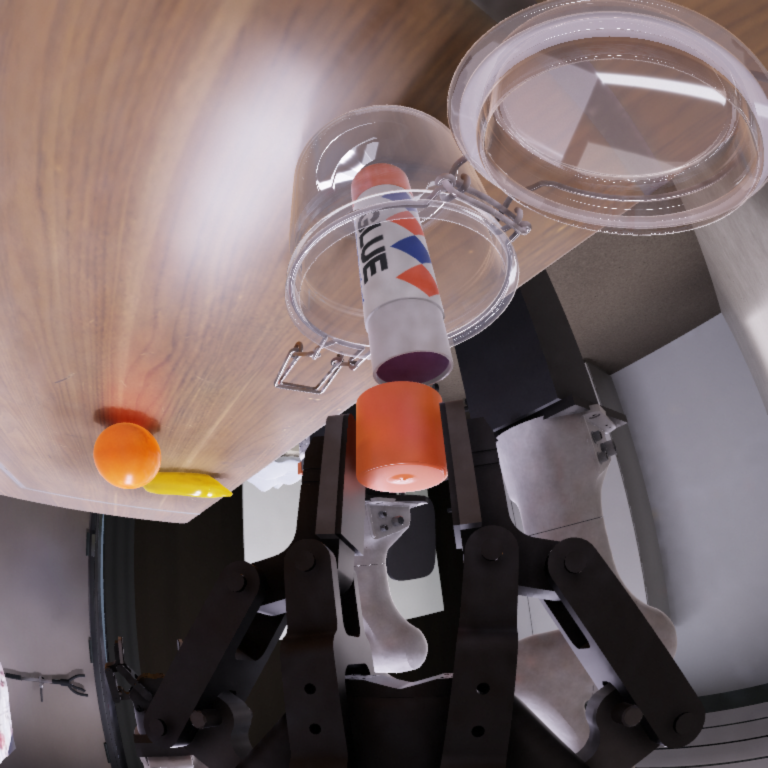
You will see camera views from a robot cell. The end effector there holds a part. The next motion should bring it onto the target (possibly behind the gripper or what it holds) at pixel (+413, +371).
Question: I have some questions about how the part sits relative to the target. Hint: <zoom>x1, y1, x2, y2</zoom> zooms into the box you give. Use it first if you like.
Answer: <zoom>250, 300, 480, 530</zoom>
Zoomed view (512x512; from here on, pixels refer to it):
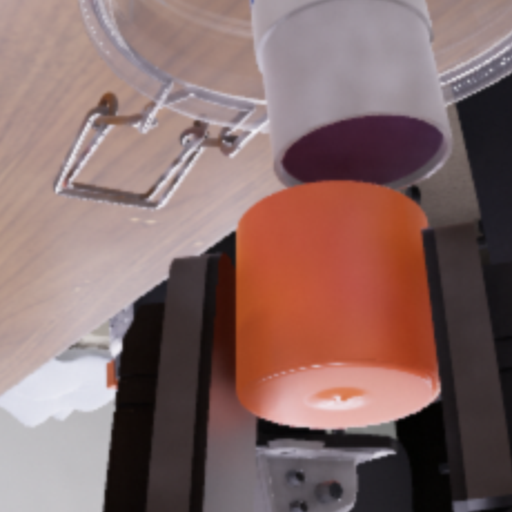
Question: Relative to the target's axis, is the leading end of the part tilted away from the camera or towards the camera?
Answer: away
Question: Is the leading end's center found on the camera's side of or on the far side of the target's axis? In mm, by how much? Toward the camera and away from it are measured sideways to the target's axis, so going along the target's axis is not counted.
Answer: far side, 7.2 mm
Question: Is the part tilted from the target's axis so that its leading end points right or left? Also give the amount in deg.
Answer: right, 4°
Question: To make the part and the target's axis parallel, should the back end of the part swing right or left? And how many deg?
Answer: right, 4°
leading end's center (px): (332, 233)
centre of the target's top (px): (363, 160)
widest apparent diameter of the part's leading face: 191 px
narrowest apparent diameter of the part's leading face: 98 px
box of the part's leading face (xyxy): [236, 180, 427, 277]
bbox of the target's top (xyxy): [273, 111, 453, 200]
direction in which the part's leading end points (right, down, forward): [-0.03, -0.83, 0.55]
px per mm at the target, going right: 7.3
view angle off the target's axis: 62°
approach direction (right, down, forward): [-0.11, -0.89, 0.45]
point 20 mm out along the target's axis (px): (386, 296)
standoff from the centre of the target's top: 7.1 mm
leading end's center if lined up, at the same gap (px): (371, 206)
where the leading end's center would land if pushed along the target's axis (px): (325, 189)
